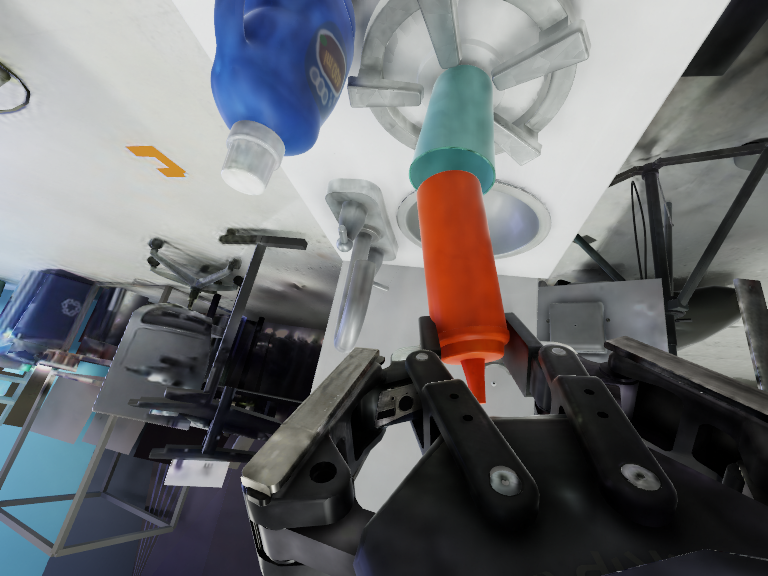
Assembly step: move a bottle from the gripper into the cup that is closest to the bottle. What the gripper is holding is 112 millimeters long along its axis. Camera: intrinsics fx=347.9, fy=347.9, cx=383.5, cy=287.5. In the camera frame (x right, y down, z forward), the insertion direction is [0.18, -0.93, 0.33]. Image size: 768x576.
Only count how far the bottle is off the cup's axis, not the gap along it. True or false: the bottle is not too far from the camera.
True
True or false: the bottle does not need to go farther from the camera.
False
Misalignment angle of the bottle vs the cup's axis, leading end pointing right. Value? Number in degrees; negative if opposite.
-13.1
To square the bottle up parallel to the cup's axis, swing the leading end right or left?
Right
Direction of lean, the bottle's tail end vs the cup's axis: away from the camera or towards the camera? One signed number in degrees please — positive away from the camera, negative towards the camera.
-2.6
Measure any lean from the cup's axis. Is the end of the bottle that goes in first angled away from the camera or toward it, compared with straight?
away
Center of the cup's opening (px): [450, 178]
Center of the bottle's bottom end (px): [447, 191]
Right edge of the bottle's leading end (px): [480, 188]
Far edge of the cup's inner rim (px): [447, 202]
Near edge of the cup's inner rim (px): [455, 148]
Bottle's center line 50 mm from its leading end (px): [459, 272]
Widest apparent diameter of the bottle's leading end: 65 px
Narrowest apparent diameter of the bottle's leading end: 40 px
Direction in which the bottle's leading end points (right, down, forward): [-0.04, -0.92, 0.40]
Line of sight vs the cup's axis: 51.9°
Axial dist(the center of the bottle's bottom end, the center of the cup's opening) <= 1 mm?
No
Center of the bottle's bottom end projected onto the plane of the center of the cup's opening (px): [450, 174]
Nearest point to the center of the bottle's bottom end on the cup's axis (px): [448, 194]
